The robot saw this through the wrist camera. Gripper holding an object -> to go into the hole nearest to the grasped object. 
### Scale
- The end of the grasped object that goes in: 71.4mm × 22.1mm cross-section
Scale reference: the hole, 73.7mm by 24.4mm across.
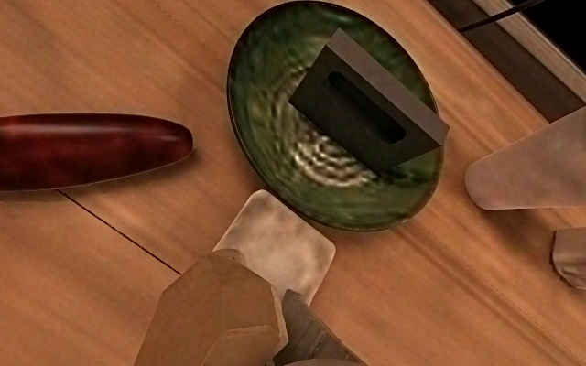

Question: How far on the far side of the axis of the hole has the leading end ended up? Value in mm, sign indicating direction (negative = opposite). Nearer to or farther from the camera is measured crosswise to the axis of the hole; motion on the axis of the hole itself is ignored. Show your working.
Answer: Leading end at (297, 218), hole at (363, 110)
Gap along the axis ≈ 91.2 mm
Pushed straight in, it lands at (350, 130)
Its miss has a component of 23.6 px farther from the camera
Scale that way ≈ 0.88 px/mm
Offset = 23.6 / 0.88 = 26.8 mm
Final answer: 26.8
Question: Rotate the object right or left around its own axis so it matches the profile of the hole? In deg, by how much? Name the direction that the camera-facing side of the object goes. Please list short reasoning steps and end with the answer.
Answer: Across its leading end, its midline runs from (260, 189) to (332, 245)
Matched to the hole, that would run from (259, 190) to (334, 245)
So it's rolled about 5° right
Final answer: left, 5 degrees
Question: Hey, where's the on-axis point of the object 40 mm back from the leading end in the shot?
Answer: (266, 269)
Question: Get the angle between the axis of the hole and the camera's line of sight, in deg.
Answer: 46 degrees
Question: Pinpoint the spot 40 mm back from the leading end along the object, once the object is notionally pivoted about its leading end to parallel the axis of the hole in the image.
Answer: (267, 269)
